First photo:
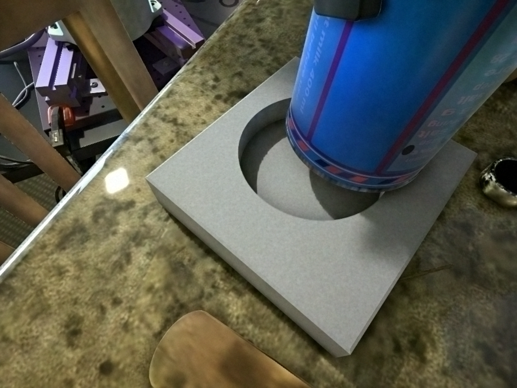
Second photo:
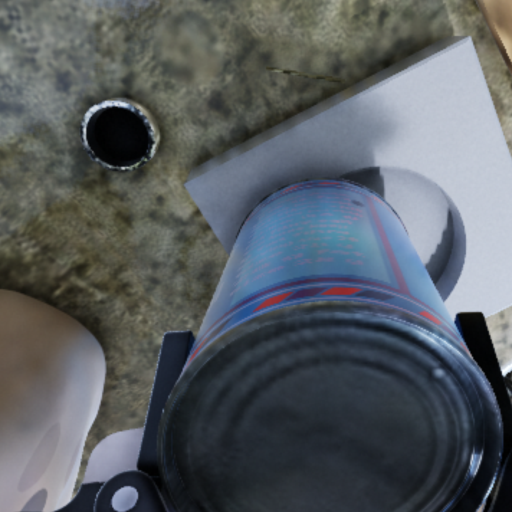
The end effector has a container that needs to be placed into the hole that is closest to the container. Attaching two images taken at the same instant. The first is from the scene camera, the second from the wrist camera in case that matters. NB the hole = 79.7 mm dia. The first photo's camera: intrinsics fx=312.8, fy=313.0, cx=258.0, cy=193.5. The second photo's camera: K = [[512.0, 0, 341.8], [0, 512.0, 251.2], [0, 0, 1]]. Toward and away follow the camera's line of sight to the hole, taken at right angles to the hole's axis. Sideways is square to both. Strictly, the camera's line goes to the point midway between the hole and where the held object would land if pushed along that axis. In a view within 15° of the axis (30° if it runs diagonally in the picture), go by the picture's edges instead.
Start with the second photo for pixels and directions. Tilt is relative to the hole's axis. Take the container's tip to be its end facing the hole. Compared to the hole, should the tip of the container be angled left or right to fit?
Left.
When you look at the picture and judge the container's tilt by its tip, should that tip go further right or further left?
The tip should go further left.
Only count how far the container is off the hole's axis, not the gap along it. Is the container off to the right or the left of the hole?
It's off to the left.
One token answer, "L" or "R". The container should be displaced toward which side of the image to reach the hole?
R
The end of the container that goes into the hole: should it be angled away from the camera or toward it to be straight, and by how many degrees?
Toward the camera, 3°
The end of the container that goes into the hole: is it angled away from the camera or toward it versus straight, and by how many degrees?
Away from the camera, 3°
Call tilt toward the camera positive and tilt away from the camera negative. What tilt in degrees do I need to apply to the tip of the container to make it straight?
+3°
